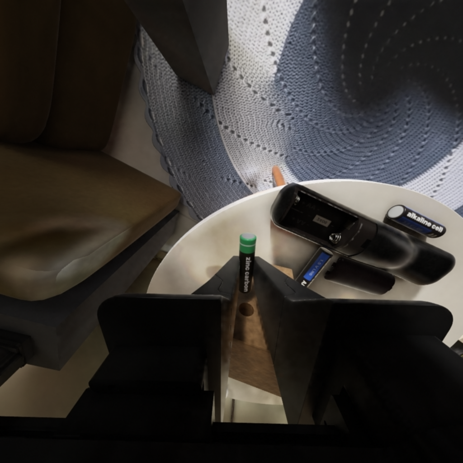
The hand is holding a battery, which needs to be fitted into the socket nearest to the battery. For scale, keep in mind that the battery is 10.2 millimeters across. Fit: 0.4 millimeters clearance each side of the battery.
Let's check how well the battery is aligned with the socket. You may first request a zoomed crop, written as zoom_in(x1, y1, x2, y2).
zoom_in(190, 220, 290, 320)
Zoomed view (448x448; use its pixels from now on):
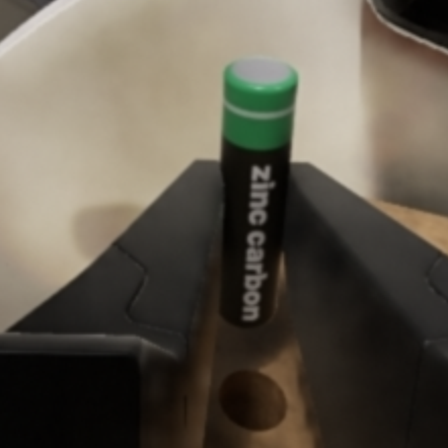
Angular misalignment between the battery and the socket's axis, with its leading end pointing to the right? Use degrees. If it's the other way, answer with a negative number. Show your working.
Leading end at [244, 311]
30 mm back along its center line: [255, 157]
If it were straight, that would be at [277, 159]
The difference has a component of 22.3 px to the left
At about 6.92 px/mm, that's 22.3 / 6.92 = 3.2 mm
Its rear end leans asin(3.2 / 30) = 6° that way, so its leading end points to the right
Answer: 6
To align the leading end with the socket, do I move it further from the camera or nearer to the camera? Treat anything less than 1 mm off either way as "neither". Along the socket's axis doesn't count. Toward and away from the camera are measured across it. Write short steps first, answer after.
Leading end at [244, 311], socket at [252, 399]
Gap along the axis ≈ 10.6 mm
Pushed straight in, it lands at [234, 356]
Its miss has a component of 35.2 px further from the camera
Scale that way ≈ 4.96 px/mm
Offset = 35.2 / 4.96 = 7.1 mm
Answer: Nearer
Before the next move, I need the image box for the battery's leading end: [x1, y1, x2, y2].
[214, 288, 275, 335]
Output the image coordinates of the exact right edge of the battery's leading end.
[275, 317]
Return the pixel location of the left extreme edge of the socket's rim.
[219, 388]
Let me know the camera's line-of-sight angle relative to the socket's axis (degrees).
40 degrees
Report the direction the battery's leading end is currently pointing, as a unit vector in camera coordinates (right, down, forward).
[-0.02, 0.91, 0.42]
